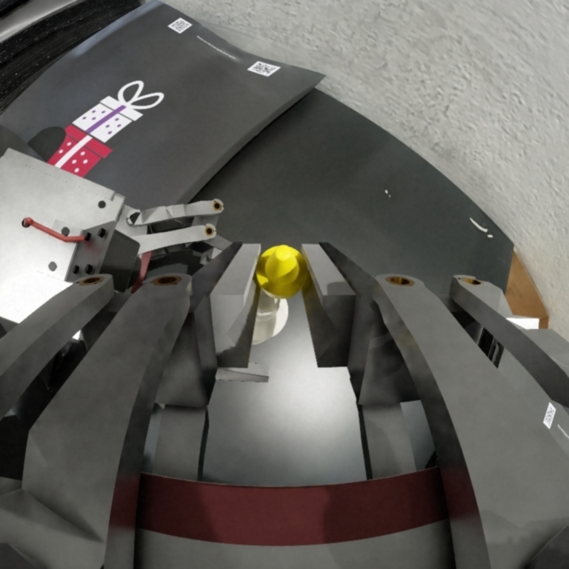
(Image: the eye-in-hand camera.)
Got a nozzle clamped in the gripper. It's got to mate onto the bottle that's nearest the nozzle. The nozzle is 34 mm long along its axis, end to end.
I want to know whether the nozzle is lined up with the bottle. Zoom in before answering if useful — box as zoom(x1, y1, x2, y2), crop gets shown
zoom(230, 210, 350, 330)
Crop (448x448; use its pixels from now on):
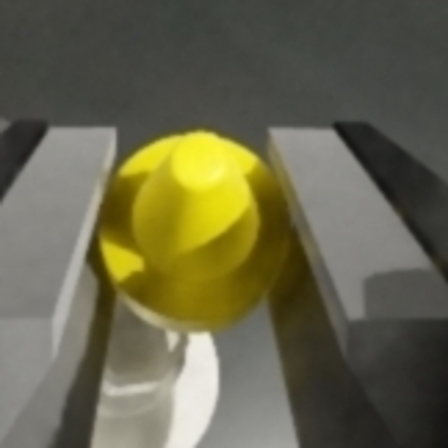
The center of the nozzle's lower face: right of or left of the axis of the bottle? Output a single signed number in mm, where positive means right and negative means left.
5.6
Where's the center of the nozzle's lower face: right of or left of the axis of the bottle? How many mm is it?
Right, 5.6 mm
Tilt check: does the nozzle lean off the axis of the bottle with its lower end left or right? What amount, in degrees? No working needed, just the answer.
Right, 8 deg
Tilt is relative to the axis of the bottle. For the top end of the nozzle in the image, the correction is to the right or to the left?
right
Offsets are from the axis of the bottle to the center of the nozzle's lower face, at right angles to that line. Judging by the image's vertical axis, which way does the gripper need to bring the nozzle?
Down
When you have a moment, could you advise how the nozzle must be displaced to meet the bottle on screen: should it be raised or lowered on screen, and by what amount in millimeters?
Lowered, 6.6 mm
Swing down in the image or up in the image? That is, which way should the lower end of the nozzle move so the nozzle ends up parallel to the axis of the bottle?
Down
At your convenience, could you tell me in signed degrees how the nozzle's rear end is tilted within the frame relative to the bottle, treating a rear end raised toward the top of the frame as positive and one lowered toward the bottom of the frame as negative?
-3°
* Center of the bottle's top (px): (129, 326)
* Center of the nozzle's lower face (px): (192, 247)
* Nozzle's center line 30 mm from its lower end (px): (199, 173)
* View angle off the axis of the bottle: 13 deg
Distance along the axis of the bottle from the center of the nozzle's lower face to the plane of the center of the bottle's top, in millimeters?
Hard to tell when looking along the axis: about 4 to 18 mm. A look from the side would settle it.
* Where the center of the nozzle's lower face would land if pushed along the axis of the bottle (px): (175, 277)
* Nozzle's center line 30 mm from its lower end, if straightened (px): (247, 156)
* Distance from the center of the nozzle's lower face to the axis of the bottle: 8.7 mm
